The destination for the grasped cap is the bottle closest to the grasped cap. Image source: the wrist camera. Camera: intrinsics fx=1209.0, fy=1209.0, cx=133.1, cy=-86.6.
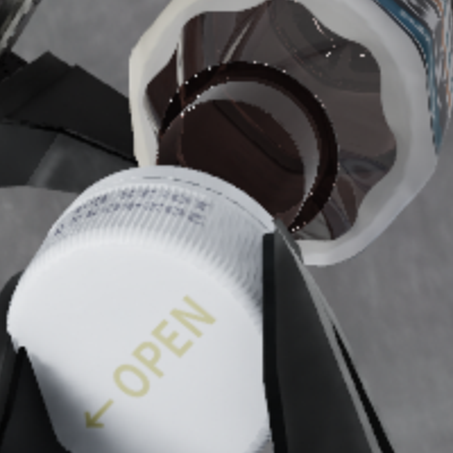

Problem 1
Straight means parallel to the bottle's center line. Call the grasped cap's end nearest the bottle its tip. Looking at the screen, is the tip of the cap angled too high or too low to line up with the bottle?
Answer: Too high
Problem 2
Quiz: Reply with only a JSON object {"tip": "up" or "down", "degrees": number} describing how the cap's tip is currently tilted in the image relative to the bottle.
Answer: {"tip": "up", "degrees": 9}
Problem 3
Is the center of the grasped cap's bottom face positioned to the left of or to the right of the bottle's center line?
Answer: Right
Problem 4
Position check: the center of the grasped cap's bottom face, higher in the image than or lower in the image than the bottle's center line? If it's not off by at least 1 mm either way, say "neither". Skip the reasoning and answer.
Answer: Higher
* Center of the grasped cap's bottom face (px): [175, 286]
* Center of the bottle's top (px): [228, 175]
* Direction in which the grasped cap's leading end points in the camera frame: [0.27, -0.24, 0.93]
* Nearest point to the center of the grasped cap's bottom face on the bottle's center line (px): [122, 319]
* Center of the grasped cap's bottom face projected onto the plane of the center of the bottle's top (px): [268, 150]
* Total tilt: 9°
